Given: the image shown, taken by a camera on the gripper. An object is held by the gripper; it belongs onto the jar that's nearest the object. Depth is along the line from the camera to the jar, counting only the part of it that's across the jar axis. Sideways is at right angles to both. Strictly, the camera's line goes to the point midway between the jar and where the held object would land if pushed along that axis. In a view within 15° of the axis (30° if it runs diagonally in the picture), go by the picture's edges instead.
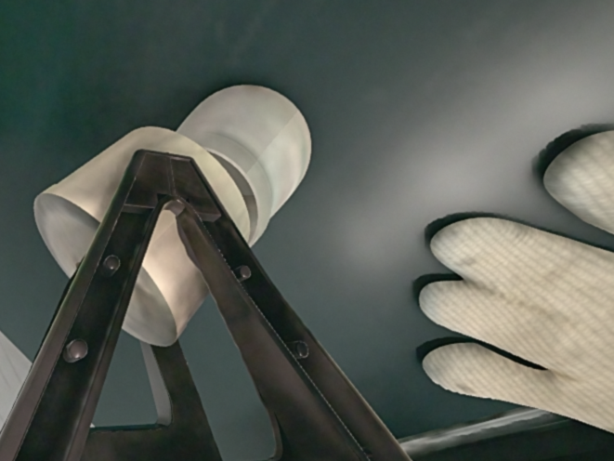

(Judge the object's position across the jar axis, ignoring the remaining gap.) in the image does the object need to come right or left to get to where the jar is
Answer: right
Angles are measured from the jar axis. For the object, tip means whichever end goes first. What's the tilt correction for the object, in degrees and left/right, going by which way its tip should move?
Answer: 2° left
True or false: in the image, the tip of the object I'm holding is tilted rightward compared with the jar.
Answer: True
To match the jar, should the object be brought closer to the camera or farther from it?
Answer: Farther
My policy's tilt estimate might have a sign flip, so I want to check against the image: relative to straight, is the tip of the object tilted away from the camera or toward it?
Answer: The tip is tilted toward the camera.
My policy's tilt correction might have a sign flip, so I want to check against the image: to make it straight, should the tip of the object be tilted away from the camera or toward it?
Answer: The tip should be tilted away from the camera.
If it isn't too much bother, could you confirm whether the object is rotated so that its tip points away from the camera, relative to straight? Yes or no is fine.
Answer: No
